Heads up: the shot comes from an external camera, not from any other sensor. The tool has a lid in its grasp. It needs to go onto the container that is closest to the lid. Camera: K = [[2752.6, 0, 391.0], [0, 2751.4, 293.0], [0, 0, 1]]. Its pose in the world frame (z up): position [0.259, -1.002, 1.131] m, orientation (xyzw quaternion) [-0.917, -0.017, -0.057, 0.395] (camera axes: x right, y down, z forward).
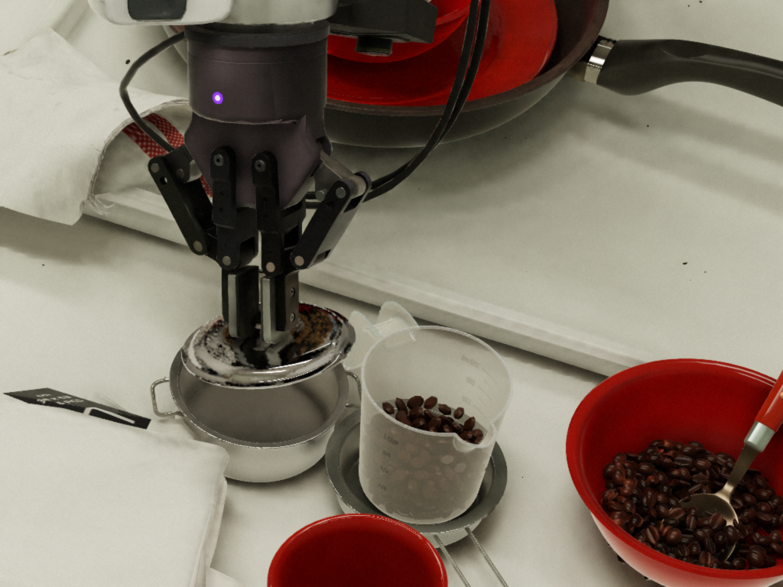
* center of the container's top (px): (259, 382)
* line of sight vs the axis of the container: 45°
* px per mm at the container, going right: 1.8
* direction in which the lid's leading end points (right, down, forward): [0.10, 0.88, 0.46]
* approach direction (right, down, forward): [-0.12, 0.72, 0.68]
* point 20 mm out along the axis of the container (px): (262, 357)
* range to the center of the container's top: 153.6 cm
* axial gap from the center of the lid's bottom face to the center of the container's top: 20.8 mm
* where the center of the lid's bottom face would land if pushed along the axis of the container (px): (265, 372)
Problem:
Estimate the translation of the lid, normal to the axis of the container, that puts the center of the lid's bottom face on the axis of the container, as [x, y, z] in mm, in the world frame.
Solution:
[-3.3, -8.5, 0.0]
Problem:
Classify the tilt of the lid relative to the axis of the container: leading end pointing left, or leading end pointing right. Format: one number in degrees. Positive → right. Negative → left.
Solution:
13
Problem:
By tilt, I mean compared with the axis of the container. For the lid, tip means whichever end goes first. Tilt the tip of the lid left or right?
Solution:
Left
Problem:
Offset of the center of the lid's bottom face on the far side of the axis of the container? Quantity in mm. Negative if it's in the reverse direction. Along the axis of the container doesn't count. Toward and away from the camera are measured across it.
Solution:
8.7
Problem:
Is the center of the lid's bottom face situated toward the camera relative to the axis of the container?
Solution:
no
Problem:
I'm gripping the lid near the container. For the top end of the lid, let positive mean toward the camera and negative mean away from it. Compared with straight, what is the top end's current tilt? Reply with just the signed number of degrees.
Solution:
-16
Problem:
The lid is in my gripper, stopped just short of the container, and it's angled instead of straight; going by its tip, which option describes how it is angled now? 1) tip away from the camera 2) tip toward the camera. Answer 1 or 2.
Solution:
2
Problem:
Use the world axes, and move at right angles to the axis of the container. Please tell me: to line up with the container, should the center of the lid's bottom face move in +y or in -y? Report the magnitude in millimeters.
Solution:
8.5 mm -y
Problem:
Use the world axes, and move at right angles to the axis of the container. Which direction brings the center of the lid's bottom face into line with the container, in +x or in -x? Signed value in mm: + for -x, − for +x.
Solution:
3.3
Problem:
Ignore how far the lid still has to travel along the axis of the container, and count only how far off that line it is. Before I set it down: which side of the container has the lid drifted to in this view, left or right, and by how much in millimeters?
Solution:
Right, 2.7 millimeters
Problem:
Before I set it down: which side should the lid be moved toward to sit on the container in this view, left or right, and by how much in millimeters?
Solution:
Left, 2.7 millimeters
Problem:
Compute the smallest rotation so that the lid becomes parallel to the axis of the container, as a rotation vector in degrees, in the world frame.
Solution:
[16, 12, 0]
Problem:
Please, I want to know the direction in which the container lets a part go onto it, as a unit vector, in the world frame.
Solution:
[0.00, 0.00, -1.00]
